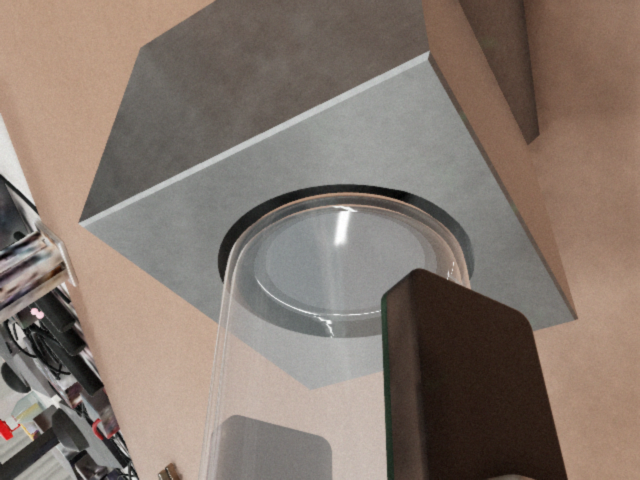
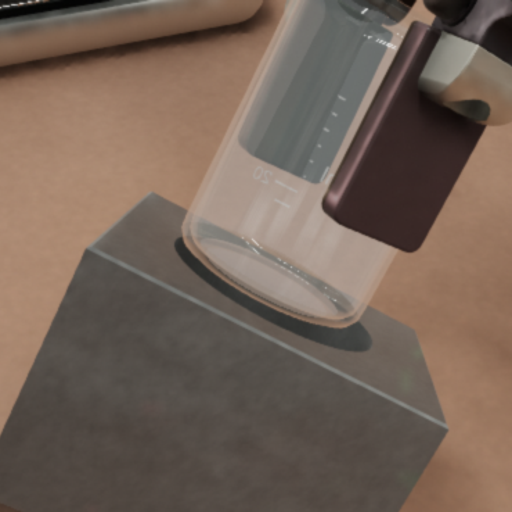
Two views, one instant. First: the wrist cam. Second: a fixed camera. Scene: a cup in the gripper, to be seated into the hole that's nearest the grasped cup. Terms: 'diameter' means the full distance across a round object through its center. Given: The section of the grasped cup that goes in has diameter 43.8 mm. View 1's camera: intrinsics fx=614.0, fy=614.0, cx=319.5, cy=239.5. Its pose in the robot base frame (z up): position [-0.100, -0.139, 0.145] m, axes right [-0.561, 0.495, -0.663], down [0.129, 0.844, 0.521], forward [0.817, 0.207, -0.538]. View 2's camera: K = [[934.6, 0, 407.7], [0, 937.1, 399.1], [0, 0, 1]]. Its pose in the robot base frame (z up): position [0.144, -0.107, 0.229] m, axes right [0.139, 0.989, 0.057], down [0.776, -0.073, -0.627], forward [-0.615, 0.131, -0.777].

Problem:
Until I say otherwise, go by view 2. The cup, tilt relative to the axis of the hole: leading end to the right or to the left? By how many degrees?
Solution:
Left, 0.2°
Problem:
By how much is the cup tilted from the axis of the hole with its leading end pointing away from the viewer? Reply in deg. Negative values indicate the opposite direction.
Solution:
-0.8
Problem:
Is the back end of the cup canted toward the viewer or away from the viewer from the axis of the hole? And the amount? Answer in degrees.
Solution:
Away, 0.8°
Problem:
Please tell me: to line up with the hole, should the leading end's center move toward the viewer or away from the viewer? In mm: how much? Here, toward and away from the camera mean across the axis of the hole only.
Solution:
Toward, 1.3 mm
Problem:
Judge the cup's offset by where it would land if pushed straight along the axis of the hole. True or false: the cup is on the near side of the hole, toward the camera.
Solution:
False
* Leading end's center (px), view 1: (344, 263)
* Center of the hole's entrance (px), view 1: (345, 272)
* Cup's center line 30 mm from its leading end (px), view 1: (349, 417)
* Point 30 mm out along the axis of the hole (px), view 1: (347, 423)
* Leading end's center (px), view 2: (266, 283)
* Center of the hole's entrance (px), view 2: (276, 292)
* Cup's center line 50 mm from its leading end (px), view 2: (375, 76)
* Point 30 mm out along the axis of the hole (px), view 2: (341, 170)
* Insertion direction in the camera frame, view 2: [-0.49, 0.83, 0.27]
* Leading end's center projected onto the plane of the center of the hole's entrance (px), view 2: (265, 284)
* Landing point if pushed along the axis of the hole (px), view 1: (344, 262)
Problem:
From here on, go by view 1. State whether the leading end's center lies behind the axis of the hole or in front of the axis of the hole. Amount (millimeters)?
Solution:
In front, 3.2 mm
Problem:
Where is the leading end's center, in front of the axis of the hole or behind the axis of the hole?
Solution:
In front
